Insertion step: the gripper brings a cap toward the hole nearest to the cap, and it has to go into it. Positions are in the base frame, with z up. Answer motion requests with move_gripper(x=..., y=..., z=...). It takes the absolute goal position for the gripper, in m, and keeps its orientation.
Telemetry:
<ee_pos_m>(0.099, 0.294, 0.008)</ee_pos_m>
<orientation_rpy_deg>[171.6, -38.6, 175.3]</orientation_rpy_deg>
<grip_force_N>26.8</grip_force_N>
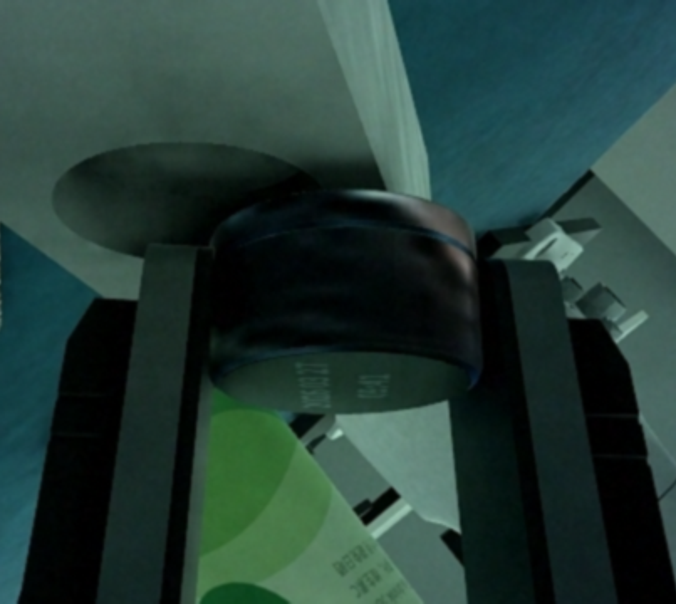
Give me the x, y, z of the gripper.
(0.099, 0.294, 0.008)

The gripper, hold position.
move_gripper(x=0.099, y=0.294, z=0.008)
